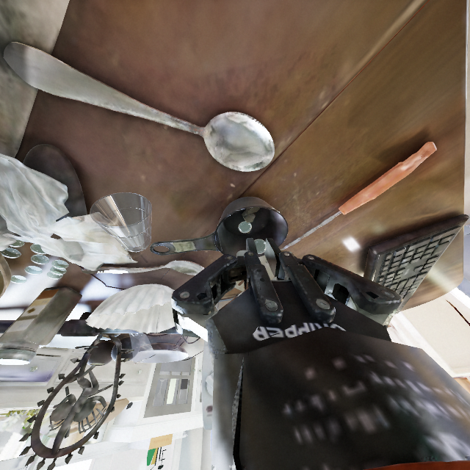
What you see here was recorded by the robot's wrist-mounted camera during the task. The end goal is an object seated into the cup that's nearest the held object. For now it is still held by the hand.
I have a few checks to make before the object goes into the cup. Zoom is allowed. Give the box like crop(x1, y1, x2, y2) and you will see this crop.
crop(180, 160, 330, 310)
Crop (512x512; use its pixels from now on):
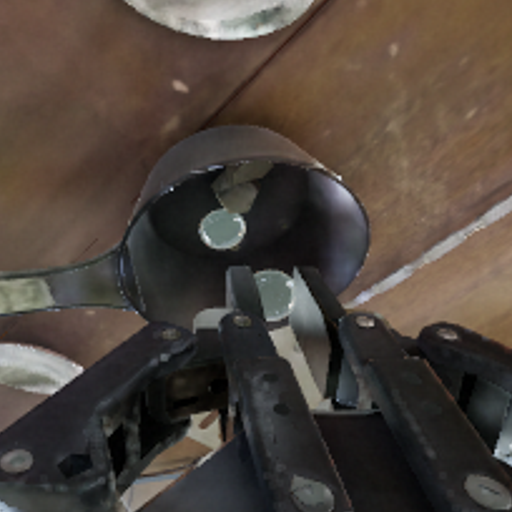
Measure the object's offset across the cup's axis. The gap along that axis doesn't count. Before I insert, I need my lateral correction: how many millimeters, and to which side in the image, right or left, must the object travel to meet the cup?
5 mm, left
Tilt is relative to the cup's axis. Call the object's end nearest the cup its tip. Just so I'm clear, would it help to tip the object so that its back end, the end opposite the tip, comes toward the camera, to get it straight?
No
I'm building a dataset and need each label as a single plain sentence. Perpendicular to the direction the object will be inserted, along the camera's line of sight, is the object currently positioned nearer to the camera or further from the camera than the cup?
It is positioned further from the camera.
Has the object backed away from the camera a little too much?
Yes
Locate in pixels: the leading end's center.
[267, 290]
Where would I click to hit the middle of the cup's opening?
[245, 264]
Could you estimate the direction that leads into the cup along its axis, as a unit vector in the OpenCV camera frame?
[-0.08, -0.66, 0.75]
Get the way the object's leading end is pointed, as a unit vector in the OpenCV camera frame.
[-0.01, -0.48, 0.88]
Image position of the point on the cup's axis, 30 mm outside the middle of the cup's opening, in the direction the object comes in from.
[261, 330]
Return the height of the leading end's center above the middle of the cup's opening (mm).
10
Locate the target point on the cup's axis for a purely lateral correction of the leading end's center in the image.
[250, 284]
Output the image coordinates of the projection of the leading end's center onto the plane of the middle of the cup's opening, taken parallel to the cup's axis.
[262, 270]
